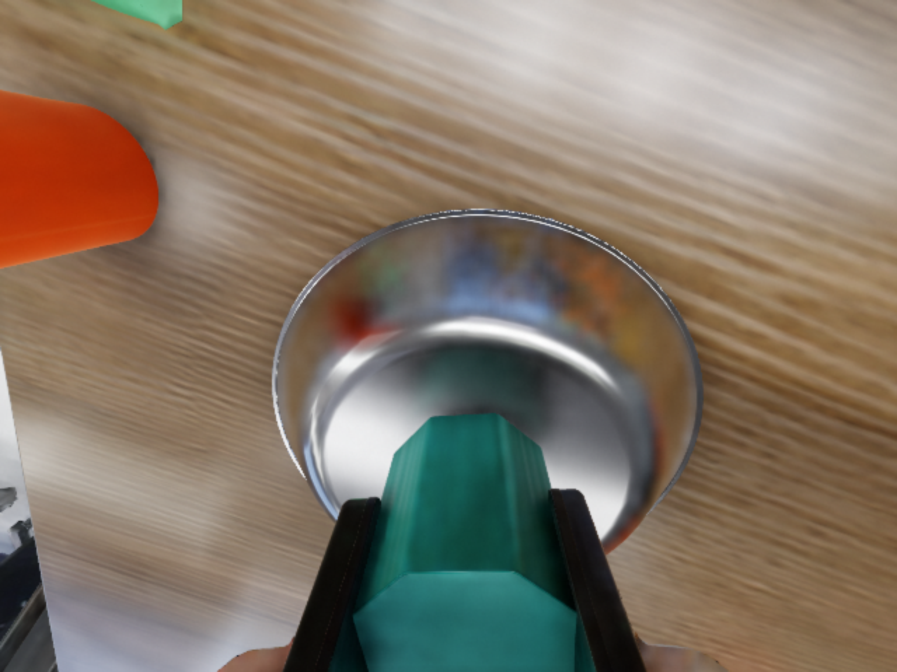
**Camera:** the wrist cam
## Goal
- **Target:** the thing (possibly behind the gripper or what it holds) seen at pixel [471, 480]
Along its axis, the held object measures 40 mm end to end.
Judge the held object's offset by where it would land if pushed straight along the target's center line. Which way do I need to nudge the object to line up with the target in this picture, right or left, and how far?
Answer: Right, 1.0 mm
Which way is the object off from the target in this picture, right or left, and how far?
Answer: Left, 1.0 mm
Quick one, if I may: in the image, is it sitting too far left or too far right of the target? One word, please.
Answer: left
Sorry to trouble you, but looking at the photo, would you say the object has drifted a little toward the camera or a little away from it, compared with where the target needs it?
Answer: toward
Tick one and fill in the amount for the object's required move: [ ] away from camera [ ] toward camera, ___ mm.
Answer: Away from camera, 5.0 mm
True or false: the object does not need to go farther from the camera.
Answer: False
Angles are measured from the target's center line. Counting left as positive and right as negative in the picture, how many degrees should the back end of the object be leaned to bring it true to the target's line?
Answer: 3°
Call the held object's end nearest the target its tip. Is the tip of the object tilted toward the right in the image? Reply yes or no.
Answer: no
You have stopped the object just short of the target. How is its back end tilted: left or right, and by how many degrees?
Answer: Right, 3°
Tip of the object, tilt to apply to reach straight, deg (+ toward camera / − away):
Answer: 2°
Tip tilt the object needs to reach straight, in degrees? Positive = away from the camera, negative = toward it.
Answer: -2°
